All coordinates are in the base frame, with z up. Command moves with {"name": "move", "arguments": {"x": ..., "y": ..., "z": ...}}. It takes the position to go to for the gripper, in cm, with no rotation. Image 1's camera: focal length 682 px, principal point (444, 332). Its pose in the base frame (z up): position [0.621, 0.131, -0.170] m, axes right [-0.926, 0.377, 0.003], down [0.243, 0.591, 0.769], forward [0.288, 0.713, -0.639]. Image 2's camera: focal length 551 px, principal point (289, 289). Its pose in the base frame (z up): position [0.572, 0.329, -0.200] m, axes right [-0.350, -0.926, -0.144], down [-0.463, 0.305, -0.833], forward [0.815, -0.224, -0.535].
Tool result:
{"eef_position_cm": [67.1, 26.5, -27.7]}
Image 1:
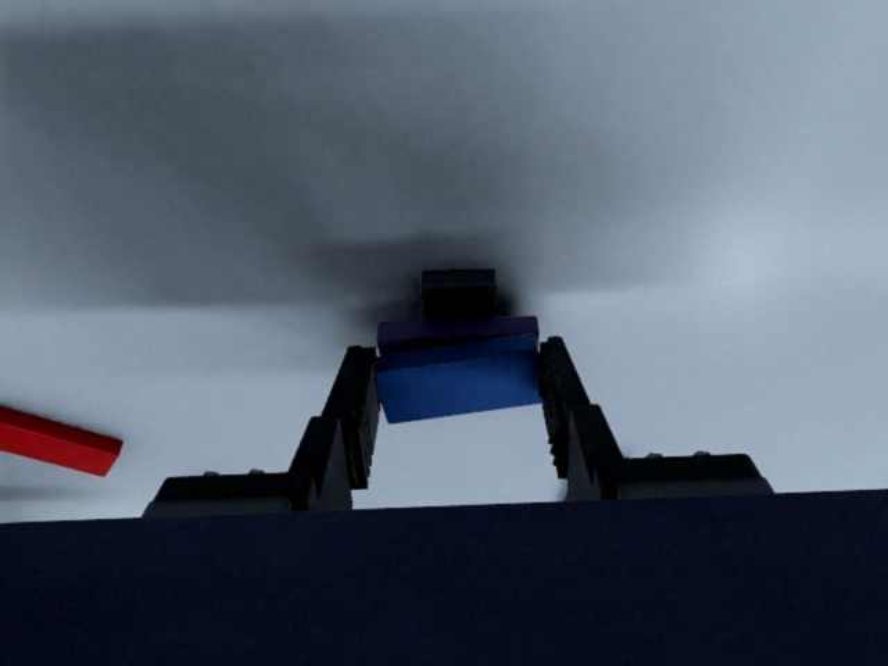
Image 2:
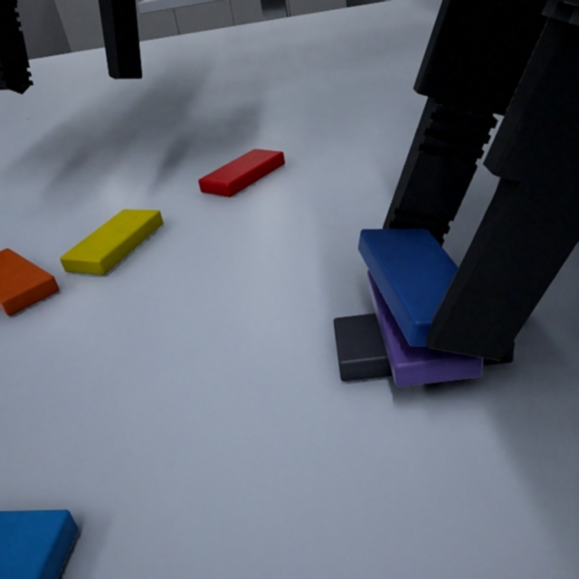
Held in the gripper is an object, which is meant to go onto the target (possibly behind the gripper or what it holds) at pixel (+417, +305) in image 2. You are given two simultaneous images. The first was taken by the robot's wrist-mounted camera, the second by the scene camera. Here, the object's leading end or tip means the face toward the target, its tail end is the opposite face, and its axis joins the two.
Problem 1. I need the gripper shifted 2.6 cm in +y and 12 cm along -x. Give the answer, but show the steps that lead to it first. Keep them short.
Now at [67.1, 26.5, -27.7]
Move by [-12.0, 2.6, 0.0]
x: 67.1 - 12.0 = 55.1
y: 26.5 + 2.6 = 29.1
z: -27.7 + 0.0 = -27.7
Answer: {"name": "move", "arguments": {"x": 55.1, "y": 29.1, "z": -27.7}}
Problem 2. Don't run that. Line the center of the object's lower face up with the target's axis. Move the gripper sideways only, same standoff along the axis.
{"name": "move", "arguments": {"x": 67.1, "y": 26.5, "z": -27.7}}
